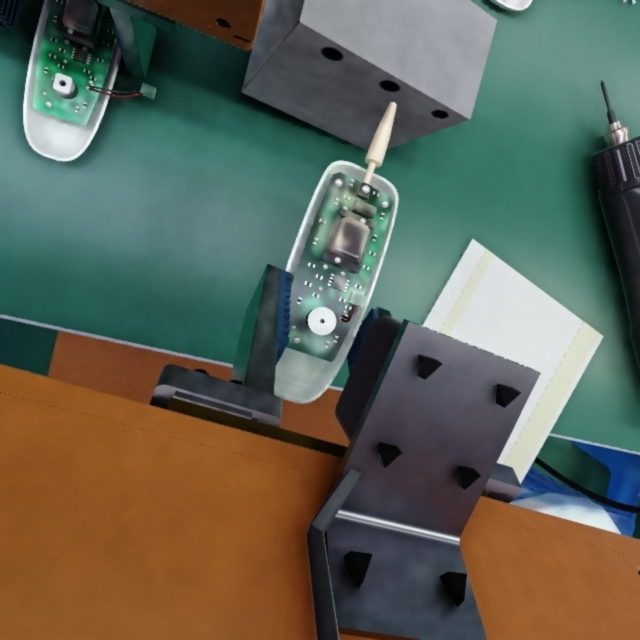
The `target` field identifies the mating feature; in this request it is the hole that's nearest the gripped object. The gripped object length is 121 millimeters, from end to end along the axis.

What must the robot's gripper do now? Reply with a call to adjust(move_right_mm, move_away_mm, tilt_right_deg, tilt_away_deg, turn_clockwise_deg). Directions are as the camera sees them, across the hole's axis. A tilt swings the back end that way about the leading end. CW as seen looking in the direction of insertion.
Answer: adjust(-3.1, 5.6, 4, 5, 0)
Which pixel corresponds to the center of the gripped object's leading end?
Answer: (393, 104)
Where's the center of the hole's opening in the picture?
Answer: (389, 86)
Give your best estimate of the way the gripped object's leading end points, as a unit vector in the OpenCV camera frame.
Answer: [0.33, -0.94, 0.04]
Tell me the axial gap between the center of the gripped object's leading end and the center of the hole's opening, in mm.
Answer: 9.1 mm
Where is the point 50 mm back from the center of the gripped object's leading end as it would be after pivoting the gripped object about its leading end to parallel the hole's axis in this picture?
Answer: (360, 230)
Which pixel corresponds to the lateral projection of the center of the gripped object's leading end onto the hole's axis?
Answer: (383, 108)
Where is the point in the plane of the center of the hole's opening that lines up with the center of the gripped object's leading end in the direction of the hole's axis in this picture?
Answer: (399, 80)
